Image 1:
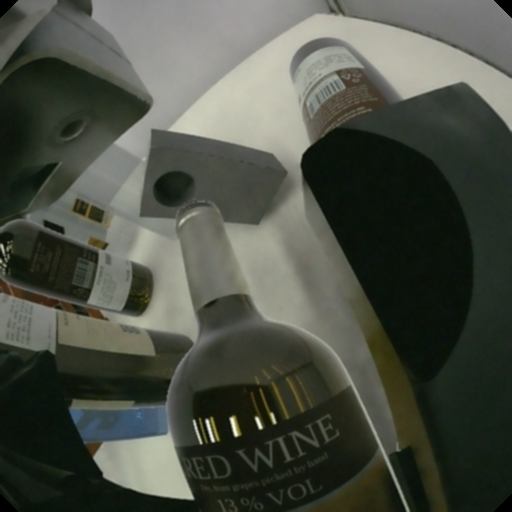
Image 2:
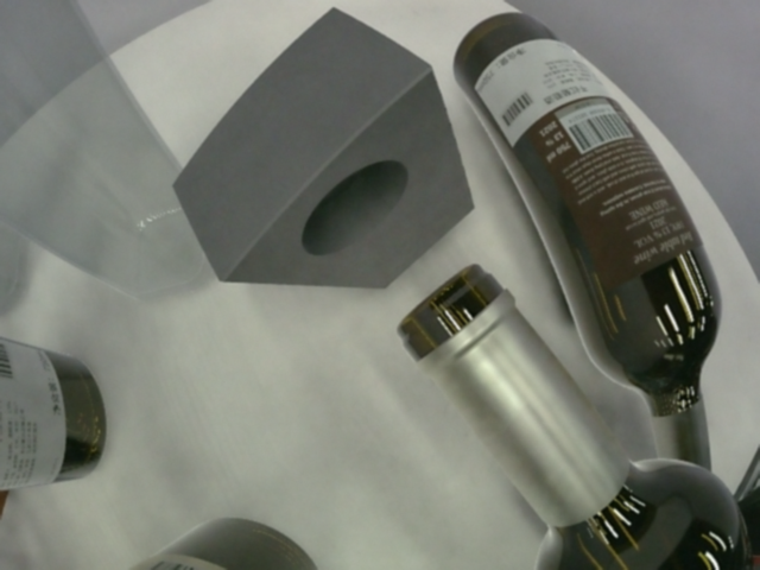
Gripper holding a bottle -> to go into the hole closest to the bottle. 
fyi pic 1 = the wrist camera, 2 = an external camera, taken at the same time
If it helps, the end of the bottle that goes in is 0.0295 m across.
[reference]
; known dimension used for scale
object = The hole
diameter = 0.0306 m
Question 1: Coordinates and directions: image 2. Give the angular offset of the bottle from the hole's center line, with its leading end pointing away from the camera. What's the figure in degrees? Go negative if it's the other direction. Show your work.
Leading end at (435, 295)
50 mm back along its center line: (552, 443)
If it were straight, that would be at (553, 444)
The difference has a component of 1.4 px away from the camera
At about 1.57 px/mm, that's 1.4 / 1.57 = 0.9 mm
Its tail end leans asin(0.9 / 50) = 1° that way, so its leading end points towards the camera
Final answer: -1
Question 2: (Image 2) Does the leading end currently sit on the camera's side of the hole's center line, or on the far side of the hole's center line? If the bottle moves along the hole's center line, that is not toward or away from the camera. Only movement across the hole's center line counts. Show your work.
Image 2: leading end at (435, 295), hole at (357, 211)
Image 1: leading end at (196, 214), hole at (174, 189)
Let g be the gap along the axis, d the offset away from image 2's camera, and s the offset to the right in image 2
s ≈ 1.2 mm
In image 2 it looks 28.1 mm out along the axis: 0.9 g + 0.43 d = 28.1
In image 1 it looks 11.3 mm across the axis (right is positive): 0.89 d + 0.46 s = 11.3
Solving: g = 25.5 mm, d = 12.1 mm
Final answer: far side
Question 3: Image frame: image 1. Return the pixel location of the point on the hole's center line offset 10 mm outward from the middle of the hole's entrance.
(175, 198)
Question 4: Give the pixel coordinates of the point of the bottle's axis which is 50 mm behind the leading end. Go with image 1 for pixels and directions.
(215, 279)
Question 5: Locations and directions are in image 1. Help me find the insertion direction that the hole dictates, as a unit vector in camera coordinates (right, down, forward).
[-0.33, -0.76, 0.56]
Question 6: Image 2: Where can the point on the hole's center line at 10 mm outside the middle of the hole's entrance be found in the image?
(383, 241)
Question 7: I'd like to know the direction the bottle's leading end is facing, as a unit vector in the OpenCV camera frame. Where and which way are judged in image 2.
[-0.61, -0.76, 0.21]
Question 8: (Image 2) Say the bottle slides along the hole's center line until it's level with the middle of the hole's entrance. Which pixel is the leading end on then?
(374, 222)
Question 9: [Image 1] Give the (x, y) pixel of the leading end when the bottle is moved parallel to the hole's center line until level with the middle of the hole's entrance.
(190, 192)
